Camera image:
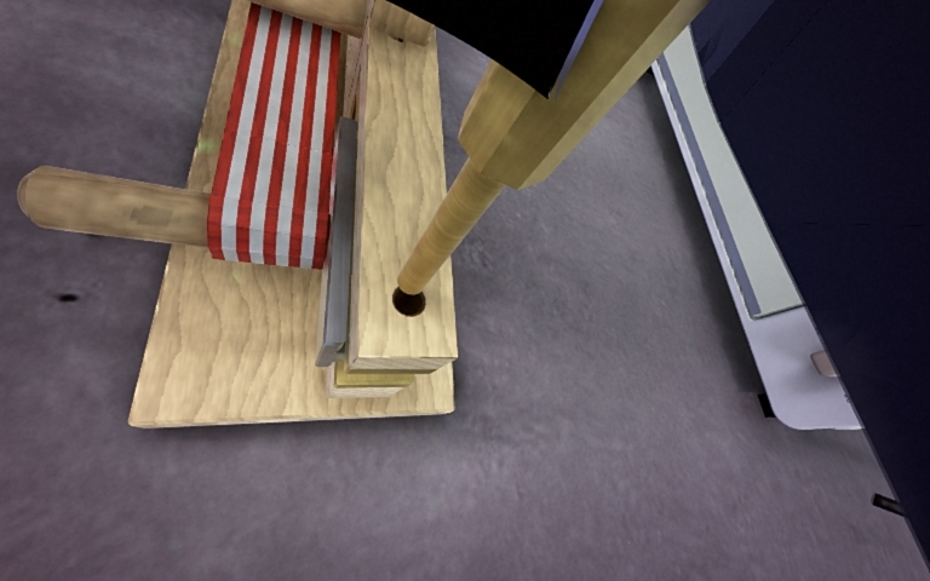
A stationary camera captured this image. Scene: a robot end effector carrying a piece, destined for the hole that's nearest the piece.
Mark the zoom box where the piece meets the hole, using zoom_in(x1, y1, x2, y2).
zoom_in(350, 200, 480, 330)
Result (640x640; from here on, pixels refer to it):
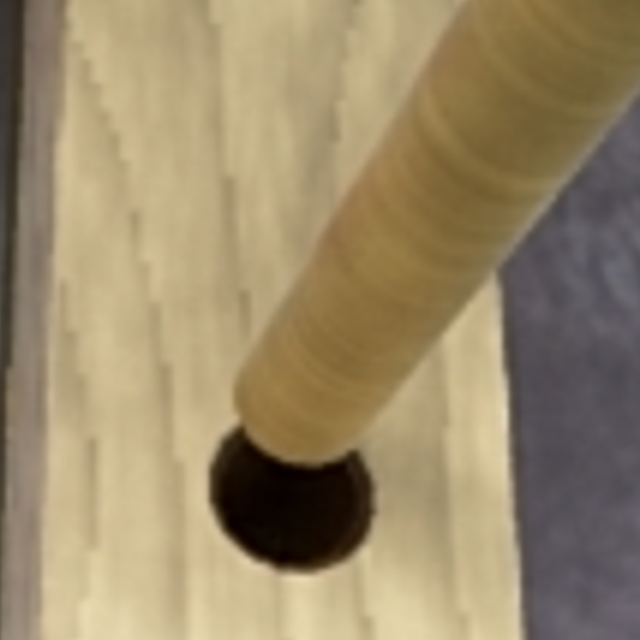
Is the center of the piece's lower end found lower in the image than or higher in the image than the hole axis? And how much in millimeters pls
Higher, 2.2 mm
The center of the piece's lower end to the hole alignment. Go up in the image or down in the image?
Down
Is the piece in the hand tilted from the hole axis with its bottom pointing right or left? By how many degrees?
Right, 1°
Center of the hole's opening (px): (294, 490)
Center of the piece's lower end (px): (293, 413)
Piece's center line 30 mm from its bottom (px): (558, 35)
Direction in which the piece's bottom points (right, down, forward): [-0.39, 0.37, 0.84]
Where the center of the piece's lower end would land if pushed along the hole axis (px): (271, 442)
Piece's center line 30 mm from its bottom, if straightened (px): (576, 35)
